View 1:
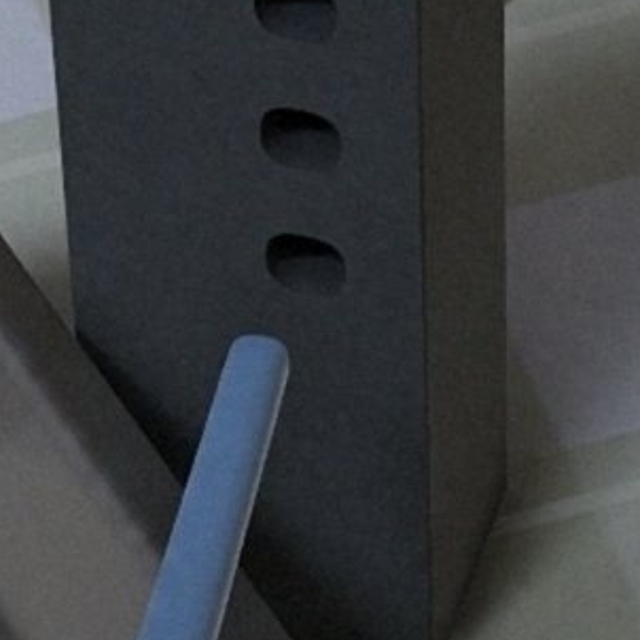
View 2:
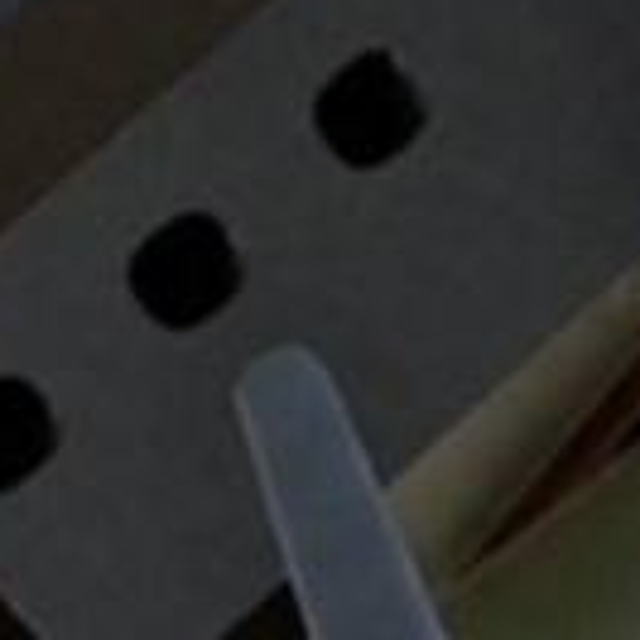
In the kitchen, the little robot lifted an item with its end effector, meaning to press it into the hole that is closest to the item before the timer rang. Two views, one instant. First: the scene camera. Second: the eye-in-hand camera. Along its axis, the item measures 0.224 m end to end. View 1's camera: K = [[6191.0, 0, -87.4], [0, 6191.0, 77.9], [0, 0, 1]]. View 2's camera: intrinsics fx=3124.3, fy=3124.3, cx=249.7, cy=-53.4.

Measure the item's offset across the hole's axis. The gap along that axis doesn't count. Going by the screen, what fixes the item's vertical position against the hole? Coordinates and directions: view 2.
Bring it lower

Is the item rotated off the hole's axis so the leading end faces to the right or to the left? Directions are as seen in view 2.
right

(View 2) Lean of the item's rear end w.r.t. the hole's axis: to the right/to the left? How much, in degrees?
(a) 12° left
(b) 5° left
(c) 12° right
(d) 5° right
a

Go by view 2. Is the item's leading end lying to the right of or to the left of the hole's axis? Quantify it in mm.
2.7 mm left

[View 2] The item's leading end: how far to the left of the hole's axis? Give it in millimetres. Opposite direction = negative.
+2.7
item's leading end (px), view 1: x=261, y=352
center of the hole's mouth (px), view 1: x=300, y=140
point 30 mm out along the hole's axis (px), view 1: x=190, y=396
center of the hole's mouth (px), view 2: x=187, y=271
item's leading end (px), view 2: x=282, y=385
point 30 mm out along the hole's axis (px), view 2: x=369, y=476
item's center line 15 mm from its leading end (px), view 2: x=328, y=508
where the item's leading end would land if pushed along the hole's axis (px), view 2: x=144, y=228
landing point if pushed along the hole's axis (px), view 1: x=348, y=147

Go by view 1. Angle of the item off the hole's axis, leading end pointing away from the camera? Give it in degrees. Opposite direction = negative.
+11

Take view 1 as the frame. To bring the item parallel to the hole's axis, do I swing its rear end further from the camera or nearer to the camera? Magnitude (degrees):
11° further
